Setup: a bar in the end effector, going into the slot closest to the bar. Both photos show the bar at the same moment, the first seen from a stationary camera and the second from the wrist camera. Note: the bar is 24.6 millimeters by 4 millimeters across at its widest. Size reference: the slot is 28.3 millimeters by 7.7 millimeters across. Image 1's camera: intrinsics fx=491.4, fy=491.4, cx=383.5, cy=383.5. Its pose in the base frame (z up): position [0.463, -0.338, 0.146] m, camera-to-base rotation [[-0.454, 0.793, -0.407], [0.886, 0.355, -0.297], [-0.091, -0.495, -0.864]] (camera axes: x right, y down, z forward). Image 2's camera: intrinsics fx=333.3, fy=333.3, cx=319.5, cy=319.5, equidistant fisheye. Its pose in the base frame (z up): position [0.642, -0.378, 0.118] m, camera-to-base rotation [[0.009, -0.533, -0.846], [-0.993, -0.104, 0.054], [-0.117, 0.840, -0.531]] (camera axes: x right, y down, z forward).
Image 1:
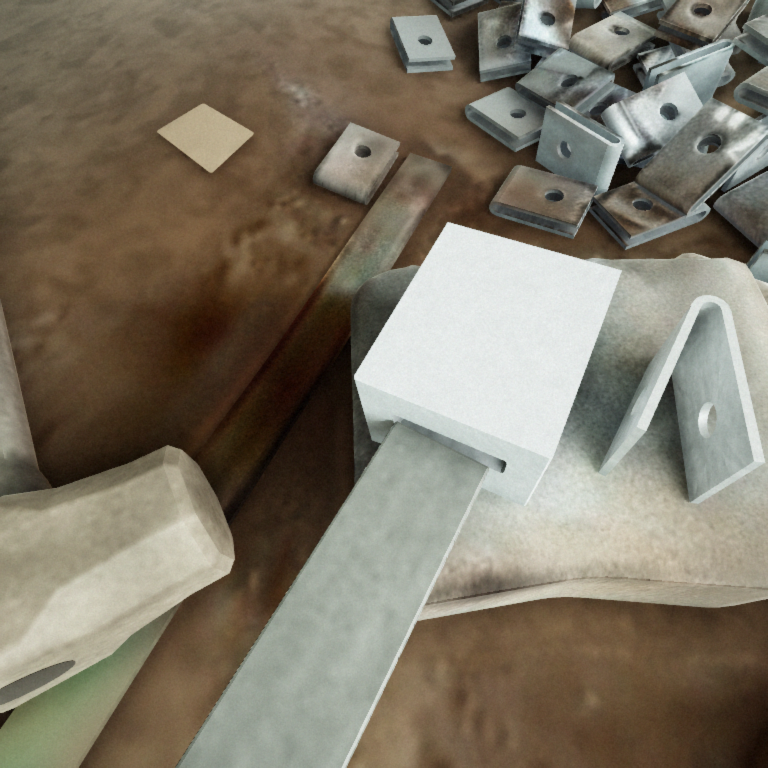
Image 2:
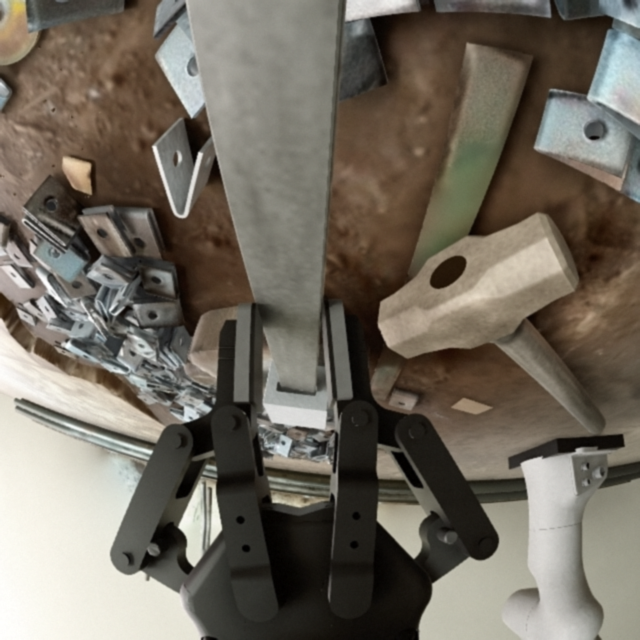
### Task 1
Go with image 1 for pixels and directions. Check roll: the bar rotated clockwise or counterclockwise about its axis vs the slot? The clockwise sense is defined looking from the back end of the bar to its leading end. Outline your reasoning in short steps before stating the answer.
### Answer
Across its leading end, its midline runs from (395, 423) to (489, 470)
Matched to the slot, that would run from (395, 424) to (489, 468)
So it's rolled about 4° clockwise
=> Clockwise
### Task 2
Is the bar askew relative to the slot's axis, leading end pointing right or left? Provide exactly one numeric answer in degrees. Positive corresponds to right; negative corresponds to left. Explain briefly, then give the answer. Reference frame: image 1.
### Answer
Leading end at (441, 446)
50 mm back along its center line: (324, 655)
If it were straight, that would be at (336, 662)
The difference has a component of 13.8 px left
At about 5.32 px/mm, that's 13.8 / 5.32 = 2.6 mm
Its back end leans asin(2.6 / 50) = 3° that way, so its leading end points right
=> 3
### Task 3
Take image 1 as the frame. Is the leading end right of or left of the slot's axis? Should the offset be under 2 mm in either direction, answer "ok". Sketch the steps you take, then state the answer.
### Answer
Leading end at (441, 446), slot at (447, 443)
Gap along the axis ≈ 0.7 mm
Pushed straight in, it lands at (442, 443)
Its miss has a component of 4.6 px left
Scale that way ≈ 4.3 px/mm
Offset = 4.6 / 4.3 = 1.1 mm
=> ok
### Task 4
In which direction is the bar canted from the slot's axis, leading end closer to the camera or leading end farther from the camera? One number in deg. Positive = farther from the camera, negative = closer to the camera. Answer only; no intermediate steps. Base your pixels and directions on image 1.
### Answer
6
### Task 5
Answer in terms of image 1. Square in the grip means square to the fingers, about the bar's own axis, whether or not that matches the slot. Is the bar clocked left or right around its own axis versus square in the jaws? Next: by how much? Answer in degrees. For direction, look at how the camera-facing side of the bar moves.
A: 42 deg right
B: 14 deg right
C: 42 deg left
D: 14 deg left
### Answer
B
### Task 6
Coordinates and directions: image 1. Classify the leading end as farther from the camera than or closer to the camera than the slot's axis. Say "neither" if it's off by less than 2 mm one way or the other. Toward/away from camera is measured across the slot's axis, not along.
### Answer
neither
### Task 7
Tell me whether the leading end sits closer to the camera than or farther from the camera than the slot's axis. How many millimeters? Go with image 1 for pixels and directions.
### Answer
Farther, 1.3 mm
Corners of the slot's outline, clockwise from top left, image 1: (392, 413), (507, 462), (503, 474), (394, 427)
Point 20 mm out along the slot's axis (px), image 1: (410, 521)
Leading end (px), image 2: (298, 387)
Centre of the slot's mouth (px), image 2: (296, 388)
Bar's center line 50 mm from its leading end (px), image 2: (295, 365)
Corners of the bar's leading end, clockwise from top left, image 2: (282, 380), (316, 387), (315, 393), (280, 386)
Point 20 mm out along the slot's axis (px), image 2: (294, 377)
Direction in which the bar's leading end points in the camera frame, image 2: [-0.03, 0.43, 0.90]
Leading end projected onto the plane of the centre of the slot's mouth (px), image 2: (298, 387)
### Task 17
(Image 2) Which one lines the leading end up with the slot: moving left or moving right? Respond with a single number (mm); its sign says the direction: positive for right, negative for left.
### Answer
-1.5
